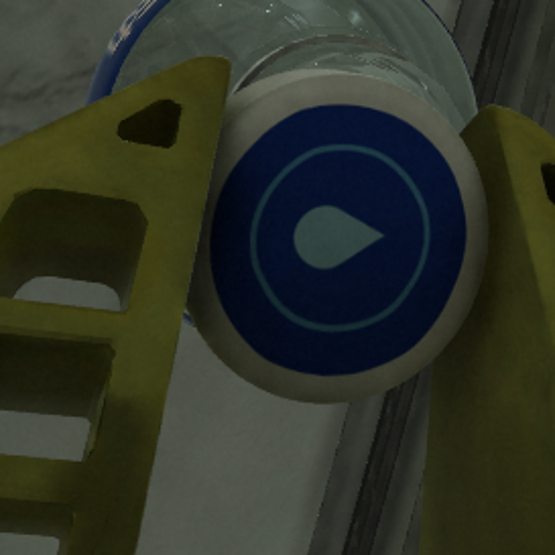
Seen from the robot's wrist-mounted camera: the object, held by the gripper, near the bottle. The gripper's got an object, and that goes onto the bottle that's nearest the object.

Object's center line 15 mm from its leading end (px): (341, 236)
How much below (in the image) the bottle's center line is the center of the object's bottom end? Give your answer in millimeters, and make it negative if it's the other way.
4.2
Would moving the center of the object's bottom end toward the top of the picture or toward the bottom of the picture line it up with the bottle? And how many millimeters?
Up, 4.2 mm
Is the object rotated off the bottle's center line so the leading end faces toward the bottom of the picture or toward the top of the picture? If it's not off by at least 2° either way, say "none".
none
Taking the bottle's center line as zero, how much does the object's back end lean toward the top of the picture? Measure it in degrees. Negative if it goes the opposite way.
0
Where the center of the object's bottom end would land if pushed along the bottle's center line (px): (310, 211)
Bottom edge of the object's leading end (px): (310, 364)
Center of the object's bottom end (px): (312, 213)
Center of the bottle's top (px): (363, 169)
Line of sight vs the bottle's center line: 15°
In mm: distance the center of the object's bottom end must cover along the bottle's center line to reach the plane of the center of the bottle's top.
Hard to tell when looking along the axis: roughly 0 to 10 mm. A side view would settle it.
